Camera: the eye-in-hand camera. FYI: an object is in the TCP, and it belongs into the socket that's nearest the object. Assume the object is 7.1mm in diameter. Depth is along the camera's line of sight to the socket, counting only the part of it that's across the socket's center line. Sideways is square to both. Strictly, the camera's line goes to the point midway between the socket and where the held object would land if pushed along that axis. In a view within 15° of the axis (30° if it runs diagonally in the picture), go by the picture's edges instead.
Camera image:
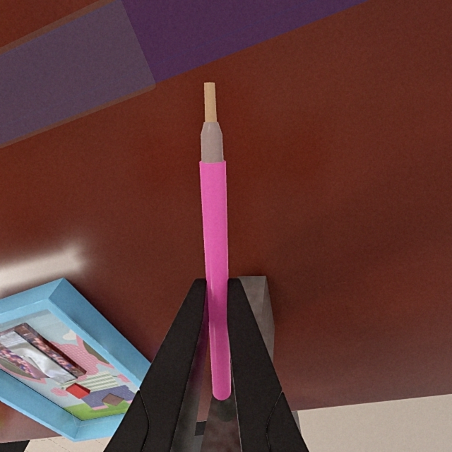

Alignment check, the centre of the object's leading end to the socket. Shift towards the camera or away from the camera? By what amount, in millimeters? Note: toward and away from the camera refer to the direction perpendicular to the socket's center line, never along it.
towards, 2.4 mm
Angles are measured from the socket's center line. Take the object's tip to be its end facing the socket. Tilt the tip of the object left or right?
Right
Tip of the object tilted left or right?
Left
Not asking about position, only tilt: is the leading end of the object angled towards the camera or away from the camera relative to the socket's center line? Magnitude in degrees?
towards, 6°
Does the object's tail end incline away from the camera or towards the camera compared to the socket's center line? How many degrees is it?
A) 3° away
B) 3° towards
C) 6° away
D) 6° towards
C
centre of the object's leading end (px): (221, 391)
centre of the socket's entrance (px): (226, 410)
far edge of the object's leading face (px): (218, 383)
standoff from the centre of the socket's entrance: 9.5 mm
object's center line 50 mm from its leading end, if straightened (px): (186, 307)
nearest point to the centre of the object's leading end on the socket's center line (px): (221, 398)
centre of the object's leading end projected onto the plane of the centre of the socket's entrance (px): (226, 402)
